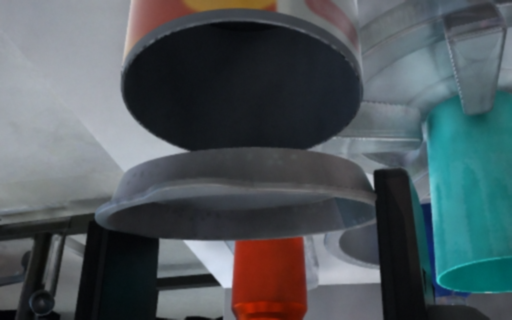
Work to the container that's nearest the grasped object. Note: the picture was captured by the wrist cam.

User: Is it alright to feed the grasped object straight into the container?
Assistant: No. Swing the grasped object's tail end 3° to the left and 12° nearer to the camera, pivoting on its leading end. Shift the grasped object 0.8 mm to the left and 2.9 mm further from the camera. Then guide it straight in.

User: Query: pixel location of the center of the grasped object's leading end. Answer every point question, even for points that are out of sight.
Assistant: (243, 182)

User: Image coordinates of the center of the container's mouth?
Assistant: (242, 103)

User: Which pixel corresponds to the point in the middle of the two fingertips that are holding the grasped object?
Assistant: (249, 181)

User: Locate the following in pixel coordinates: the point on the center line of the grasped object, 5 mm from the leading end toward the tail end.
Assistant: (244, 203)

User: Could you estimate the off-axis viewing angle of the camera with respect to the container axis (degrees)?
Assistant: 56°

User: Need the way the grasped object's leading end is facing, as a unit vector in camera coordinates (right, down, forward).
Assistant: [-0.03, -0.96, 0.28]

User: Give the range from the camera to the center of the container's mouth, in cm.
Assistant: 13.7 cm

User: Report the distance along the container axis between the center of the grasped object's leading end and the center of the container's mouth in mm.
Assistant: 24.5 mm

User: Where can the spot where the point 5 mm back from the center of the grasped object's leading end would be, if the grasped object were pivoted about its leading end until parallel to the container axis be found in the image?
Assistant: (243, 202)

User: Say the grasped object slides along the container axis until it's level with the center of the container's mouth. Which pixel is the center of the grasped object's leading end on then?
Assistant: (245, 96)
